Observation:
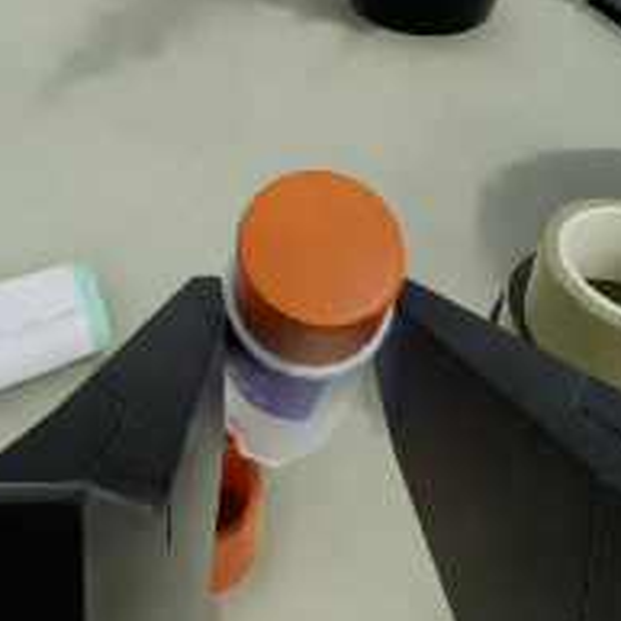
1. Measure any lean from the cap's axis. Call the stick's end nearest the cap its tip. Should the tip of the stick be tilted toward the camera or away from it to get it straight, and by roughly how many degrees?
Toward the camera, 21°
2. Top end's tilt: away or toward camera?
toward
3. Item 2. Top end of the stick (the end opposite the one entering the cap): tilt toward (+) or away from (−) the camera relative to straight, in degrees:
21°
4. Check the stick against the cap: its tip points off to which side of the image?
Left
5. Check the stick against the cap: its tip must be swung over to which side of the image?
Right
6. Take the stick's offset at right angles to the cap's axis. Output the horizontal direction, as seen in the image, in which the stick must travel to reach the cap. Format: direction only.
left
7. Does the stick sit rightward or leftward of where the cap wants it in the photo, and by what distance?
Rightward, 13 mm
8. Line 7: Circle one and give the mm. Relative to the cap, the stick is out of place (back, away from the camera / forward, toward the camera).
Back, away from the camera, 8 mm
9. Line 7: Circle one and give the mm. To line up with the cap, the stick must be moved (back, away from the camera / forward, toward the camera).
Forward, toward the camera, 8 mm
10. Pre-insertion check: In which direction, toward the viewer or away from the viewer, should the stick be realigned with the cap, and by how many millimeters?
Toward the viewer, 8 mm
